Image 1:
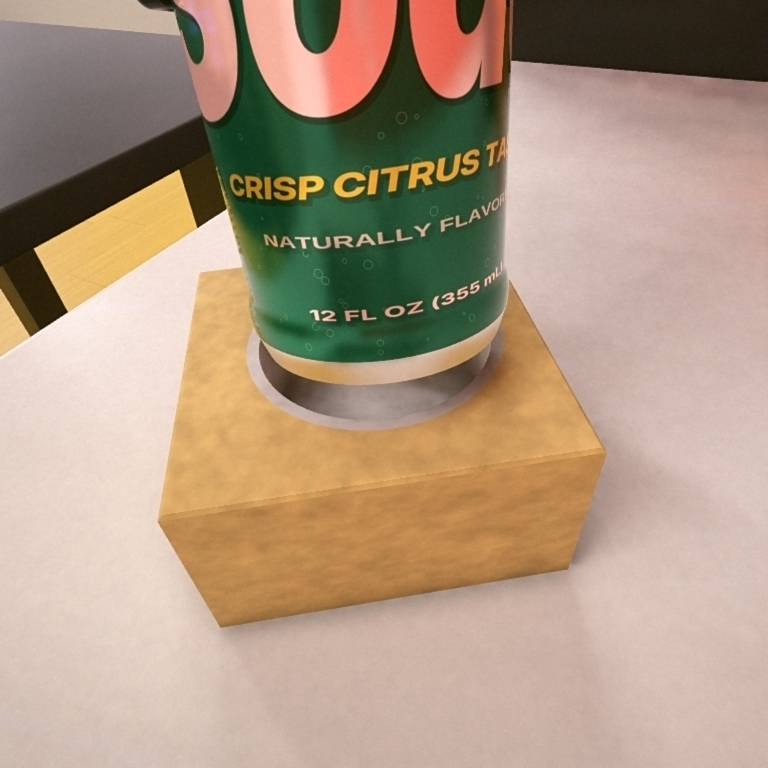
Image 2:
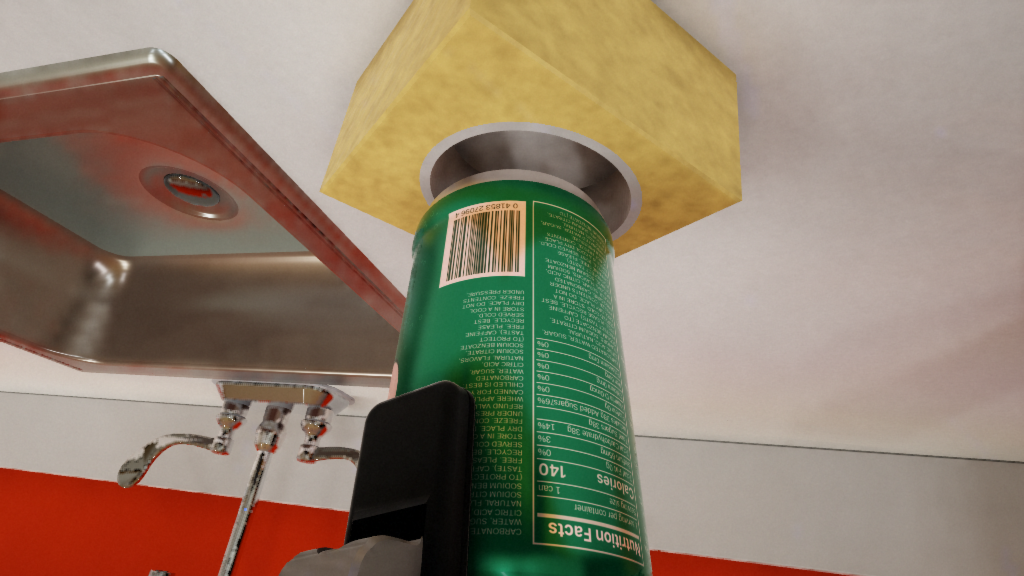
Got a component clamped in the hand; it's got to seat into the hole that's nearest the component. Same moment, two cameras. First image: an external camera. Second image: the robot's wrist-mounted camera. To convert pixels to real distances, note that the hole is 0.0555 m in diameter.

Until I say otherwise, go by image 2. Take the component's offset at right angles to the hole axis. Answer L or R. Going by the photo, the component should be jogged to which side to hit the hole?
R
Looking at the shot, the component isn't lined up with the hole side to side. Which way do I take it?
Right
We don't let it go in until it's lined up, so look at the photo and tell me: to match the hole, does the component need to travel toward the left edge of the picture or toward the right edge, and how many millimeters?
Toward the right edge, 3 mm
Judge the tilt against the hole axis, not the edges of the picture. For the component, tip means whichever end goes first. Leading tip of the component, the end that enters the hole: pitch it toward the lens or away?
Toward the lens
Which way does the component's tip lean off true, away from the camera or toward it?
Away
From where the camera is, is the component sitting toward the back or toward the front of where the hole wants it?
back
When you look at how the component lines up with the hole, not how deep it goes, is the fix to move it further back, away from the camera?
No
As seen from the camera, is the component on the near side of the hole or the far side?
far
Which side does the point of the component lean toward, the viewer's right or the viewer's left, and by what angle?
The viewer's left, 5°
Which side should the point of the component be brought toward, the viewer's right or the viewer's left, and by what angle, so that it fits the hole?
The viewer's right, 5°
